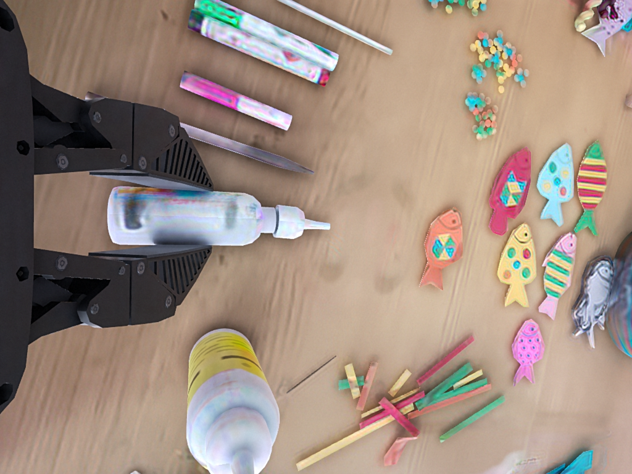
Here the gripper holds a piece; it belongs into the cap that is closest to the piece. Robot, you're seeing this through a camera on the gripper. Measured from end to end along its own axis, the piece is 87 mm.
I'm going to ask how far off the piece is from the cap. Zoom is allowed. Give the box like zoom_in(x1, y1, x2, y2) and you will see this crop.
zoom_in(180, 170, 300, 290)
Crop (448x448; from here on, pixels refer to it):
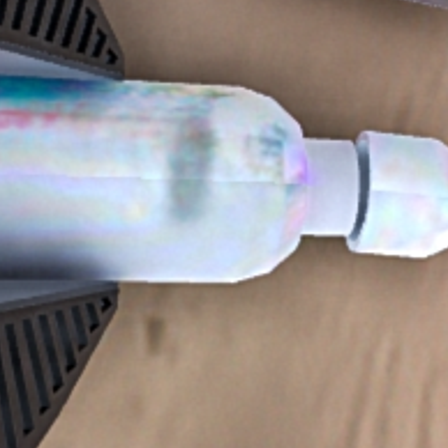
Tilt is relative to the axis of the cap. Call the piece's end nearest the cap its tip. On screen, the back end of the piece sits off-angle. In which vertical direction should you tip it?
Up
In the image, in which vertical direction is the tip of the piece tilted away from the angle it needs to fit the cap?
Up
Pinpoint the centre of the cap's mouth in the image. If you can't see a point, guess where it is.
(357, 190)
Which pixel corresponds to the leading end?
(347, 187)
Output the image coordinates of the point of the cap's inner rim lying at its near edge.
(369, 192)
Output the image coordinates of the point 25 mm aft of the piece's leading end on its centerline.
(191, 183)
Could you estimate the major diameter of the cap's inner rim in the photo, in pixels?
102
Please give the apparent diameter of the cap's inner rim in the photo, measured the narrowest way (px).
22
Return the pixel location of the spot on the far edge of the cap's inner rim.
(347, 189)
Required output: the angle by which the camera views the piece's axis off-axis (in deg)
77
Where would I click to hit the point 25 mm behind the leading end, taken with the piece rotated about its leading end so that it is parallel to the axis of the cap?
(191, 171)
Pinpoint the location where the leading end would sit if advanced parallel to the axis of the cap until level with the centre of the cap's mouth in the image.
(358, 189)
